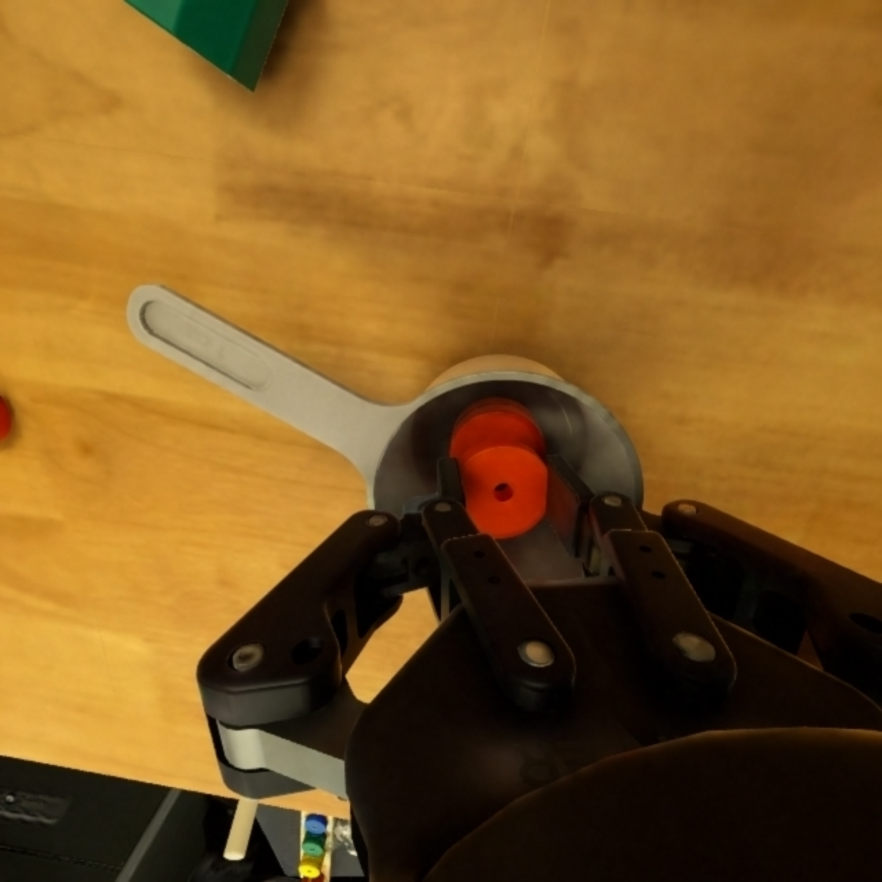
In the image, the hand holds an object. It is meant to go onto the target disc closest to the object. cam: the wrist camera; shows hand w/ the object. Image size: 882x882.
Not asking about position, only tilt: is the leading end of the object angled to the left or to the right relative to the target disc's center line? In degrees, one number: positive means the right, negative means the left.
-9
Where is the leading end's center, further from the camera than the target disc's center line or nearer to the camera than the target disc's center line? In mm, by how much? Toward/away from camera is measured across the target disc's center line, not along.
9.2 mm further
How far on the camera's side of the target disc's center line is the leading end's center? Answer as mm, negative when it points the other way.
-9.2
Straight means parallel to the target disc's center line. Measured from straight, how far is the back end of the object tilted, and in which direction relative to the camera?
4°, toward the camera
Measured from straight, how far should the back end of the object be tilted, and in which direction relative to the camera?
4°, away from the camera
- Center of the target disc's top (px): [497, 457]
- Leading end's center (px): [497, 483]
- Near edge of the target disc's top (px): [494, 410]
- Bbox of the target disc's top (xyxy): [449, 411, 546, 499]
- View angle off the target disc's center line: 24 deg
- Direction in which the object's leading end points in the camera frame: [-0.05, -0.30, 0.95]
